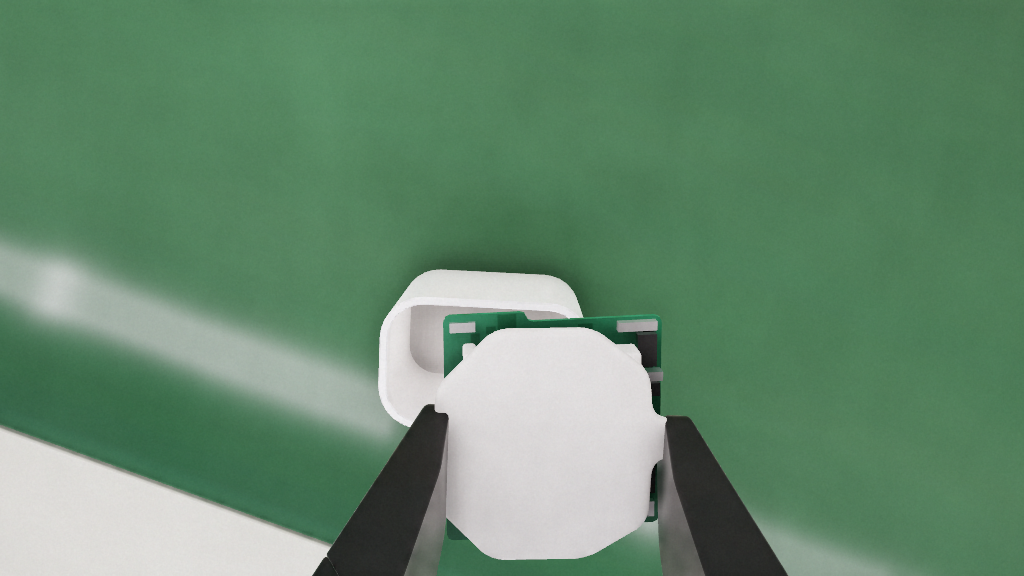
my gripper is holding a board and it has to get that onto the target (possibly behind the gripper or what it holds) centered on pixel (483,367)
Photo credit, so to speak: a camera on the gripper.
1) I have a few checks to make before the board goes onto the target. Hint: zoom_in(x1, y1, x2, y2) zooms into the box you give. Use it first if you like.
zoom_in(190, 16, 750, 576)
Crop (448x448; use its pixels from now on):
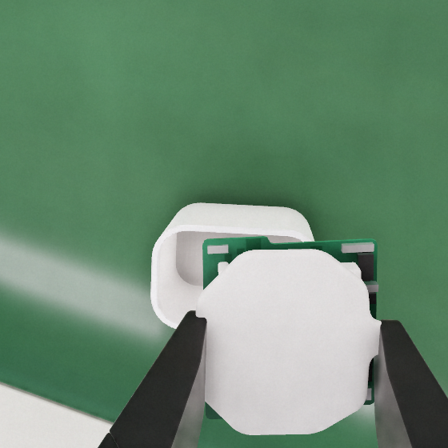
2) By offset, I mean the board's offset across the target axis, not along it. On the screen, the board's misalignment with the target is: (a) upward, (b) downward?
(b) downward
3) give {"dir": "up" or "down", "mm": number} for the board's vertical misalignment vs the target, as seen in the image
{"dir": "down", "mm": 1.5}
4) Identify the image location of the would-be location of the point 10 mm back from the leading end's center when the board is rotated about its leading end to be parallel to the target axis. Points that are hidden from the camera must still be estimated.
(291, 342)
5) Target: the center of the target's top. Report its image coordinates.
(235, 280)
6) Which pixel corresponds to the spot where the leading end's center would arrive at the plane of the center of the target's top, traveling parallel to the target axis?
(285, 286)
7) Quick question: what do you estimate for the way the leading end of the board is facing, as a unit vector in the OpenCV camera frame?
[0.01, -0.15, 0.99]
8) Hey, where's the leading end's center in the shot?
(289, 327)
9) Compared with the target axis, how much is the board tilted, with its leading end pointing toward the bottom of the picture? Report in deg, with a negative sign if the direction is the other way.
0
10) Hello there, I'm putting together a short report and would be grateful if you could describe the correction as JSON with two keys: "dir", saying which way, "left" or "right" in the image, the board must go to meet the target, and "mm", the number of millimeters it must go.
{"dir": "left", "mm": 12.7}
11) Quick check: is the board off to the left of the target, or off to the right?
It's off to the right.
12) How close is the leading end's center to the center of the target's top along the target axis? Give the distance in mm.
Unclear from nearly end-on: about 23 to 44 mm. A look from the side would help.
